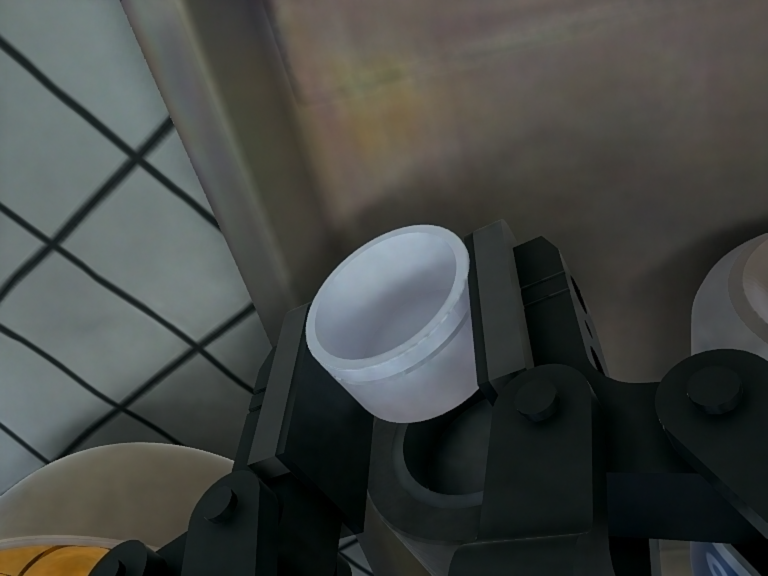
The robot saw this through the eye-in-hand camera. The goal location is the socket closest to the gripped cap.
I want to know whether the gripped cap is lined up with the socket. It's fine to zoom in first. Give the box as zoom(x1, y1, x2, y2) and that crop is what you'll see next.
zoom(360, 216, 720, 576)
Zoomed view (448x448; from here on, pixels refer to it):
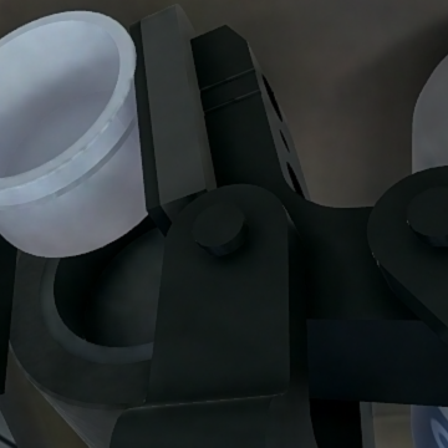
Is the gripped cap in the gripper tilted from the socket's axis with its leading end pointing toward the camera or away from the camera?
Away
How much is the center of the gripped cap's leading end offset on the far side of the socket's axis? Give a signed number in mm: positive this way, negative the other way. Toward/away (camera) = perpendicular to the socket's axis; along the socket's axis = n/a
3.5
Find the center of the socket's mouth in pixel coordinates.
[146, 255]
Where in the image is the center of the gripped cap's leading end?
[86, 168]
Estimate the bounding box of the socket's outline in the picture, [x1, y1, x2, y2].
[53, 175, 247, 347]
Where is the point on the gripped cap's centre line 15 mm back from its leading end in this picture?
[34, 103]
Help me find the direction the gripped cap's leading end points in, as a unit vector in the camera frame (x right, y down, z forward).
[0.50, 0.63, 0.59]
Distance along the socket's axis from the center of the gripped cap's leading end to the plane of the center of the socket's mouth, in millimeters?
16.5 mm
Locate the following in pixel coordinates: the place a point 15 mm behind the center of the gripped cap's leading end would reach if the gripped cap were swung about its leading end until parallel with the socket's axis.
[34, 93]
